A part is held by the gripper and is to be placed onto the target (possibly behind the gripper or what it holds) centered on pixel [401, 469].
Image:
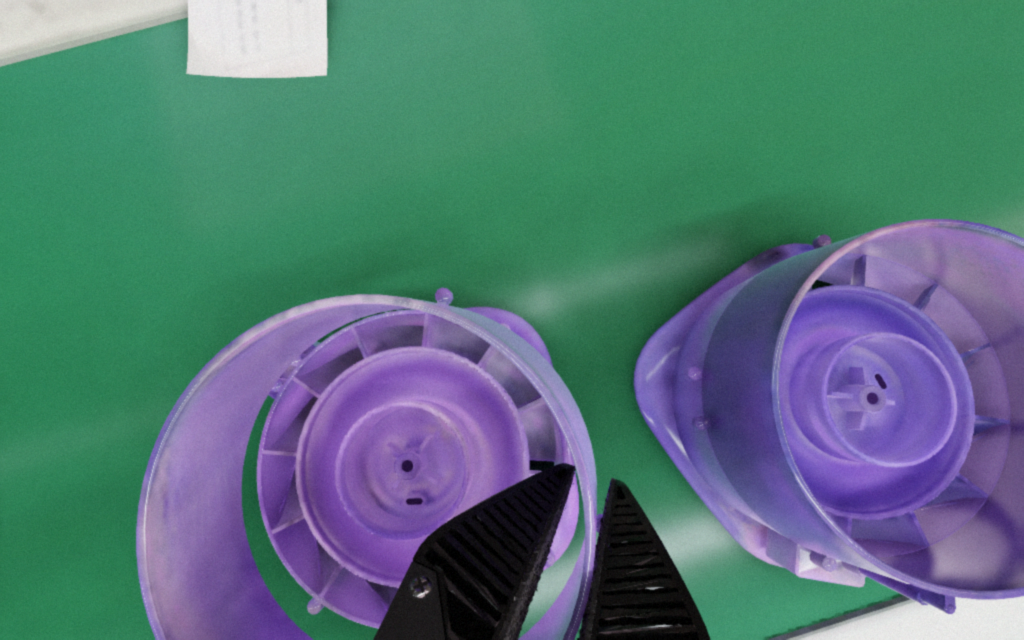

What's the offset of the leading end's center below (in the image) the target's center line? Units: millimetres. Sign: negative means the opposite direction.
3
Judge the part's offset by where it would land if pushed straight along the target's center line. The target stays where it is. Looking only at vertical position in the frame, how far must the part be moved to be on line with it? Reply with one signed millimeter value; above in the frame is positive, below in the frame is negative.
+3 mm
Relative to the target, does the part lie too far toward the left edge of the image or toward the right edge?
It lies too far toward the right edge.
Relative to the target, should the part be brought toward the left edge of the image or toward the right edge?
It should be brought toward the left edge.
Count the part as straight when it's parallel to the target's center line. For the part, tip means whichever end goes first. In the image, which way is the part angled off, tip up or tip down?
Tip up
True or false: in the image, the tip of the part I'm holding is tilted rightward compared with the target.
True
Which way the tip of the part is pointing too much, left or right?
It points too much to the right.
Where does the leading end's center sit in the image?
[411, 484]
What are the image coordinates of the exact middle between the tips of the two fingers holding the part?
[592, 478]
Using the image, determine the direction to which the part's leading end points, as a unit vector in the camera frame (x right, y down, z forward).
[0.07, 0.10, 0.99]
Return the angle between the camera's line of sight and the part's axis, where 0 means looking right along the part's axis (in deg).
19°
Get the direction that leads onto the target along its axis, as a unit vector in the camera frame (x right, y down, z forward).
[0.01, 0.15, 0.99]
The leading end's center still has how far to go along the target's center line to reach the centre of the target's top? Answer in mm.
Hard to tell from nearly end-on: about 0 to 20 mm. A look from the side would settle it.
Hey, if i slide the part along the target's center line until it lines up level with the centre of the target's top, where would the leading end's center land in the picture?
[418, 478]
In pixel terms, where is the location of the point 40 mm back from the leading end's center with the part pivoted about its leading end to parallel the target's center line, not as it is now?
[380, 509]
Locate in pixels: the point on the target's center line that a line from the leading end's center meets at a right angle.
[394, 474]
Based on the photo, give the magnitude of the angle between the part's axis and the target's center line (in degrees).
5°
